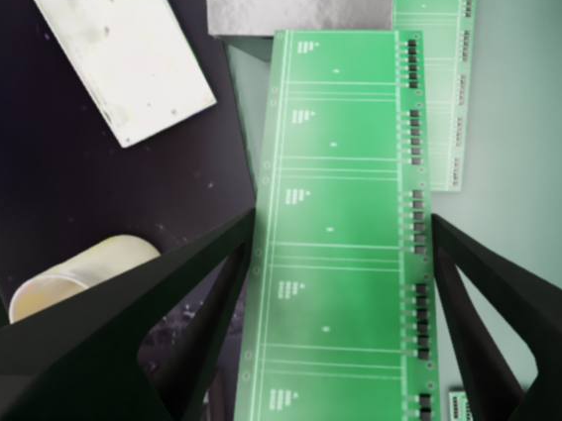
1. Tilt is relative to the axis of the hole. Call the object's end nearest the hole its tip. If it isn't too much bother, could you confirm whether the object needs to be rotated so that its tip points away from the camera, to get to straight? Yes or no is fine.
No
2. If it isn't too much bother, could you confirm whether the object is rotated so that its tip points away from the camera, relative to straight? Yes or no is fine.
Yes
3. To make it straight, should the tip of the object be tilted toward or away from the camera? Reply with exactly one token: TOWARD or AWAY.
TOWARD
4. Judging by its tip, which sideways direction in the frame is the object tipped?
Right
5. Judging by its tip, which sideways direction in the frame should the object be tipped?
Left
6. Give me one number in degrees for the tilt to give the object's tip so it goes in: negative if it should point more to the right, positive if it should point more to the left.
+2°
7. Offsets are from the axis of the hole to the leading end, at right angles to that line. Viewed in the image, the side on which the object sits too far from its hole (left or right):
Right
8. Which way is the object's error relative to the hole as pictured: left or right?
Right
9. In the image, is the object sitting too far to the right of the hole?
Yes
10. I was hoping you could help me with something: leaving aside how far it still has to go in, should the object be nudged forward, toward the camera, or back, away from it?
back
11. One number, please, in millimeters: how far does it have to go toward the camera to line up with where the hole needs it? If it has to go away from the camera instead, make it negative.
-24 mm
